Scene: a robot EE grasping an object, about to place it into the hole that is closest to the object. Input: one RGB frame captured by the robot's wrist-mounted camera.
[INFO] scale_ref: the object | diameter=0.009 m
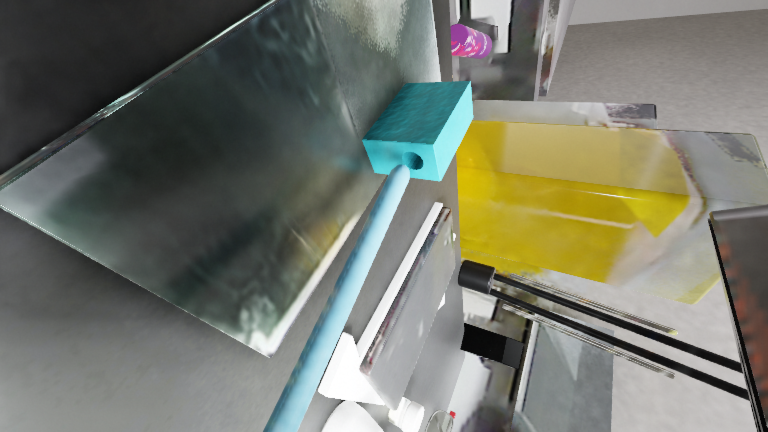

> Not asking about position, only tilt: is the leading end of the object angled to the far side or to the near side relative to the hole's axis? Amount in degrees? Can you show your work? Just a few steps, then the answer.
Leading end at (402, 170)
50 mm back along its center line: (359, 262)
If it were straight, that would be at (345, 261)
The difference has a component of 4.8 px to the near side
At about 0.97 px/mm, that's 4.8 / 0.97 = 4.9 mm
Its tail end leans asin(4.9 / 50) = 6° that way, so its leading end points to the far side
So: far side, 6°
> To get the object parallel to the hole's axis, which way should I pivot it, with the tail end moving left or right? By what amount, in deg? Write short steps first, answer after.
Leading end at (402, 170)
50 mm back along its center line: (359, 262)
If it were straight, that would be at (345, 261)
The difference has a component of 11.9 px right
At about 2.78 px/mm, that's 11.9 / 2.78 = 4.3 mm
Its tail end leans asin(4.3 / 50) = 5° that way, so its leading end points left
So: left, 5°
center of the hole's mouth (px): (412, 161)
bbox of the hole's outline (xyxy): [402, 151, 423, 169]
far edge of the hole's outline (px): (408, 167)
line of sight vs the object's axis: 45°
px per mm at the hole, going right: 2.2
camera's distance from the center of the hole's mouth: 14.3 cm
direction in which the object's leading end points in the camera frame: [0.34, -0.74, 0.58]
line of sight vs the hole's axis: 48°
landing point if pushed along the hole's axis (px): (408, 160)
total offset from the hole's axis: 2.3 mm
